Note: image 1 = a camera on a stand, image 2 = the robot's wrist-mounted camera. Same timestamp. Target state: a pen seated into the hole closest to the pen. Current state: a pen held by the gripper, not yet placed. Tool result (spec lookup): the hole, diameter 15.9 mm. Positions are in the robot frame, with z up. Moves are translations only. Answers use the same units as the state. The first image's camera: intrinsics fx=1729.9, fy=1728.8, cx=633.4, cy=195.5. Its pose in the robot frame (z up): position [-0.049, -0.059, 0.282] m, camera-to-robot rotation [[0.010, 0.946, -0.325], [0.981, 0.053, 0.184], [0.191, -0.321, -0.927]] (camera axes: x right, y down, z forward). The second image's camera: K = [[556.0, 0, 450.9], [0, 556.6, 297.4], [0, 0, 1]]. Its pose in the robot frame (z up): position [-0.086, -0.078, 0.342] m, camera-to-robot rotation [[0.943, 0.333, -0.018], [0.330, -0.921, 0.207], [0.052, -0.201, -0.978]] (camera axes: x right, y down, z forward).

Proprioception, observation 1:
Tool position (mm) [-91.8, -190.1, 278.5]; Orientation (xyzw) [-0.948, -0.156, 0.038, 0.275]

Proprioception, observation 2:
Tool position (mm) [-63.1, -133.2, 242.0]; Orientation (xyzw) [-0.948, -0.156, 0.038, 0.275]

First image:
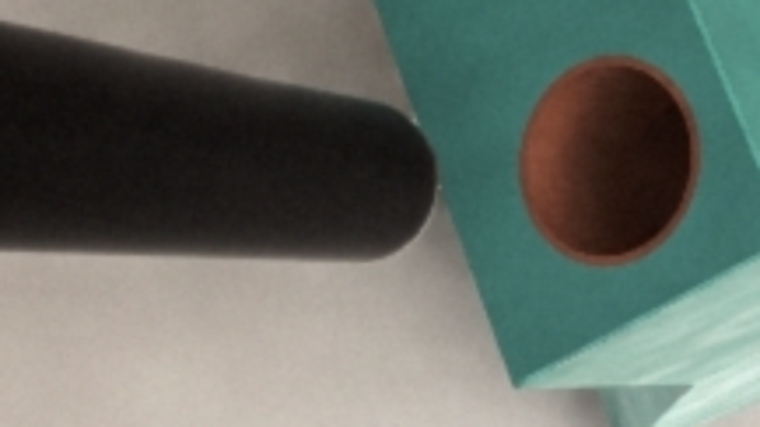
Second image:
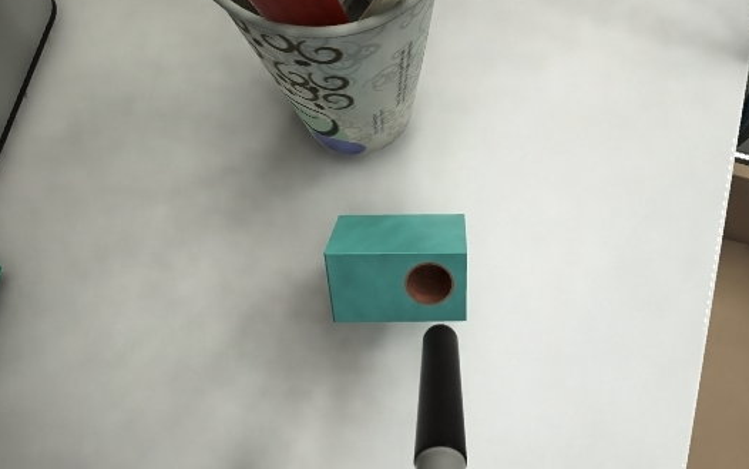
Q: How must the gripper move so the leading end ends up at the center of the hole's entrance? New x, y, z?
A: [-73.1, -114.7, 222.5]

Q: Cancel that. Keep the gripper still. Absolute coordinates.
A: [-63.1, -133.2, 242.0]
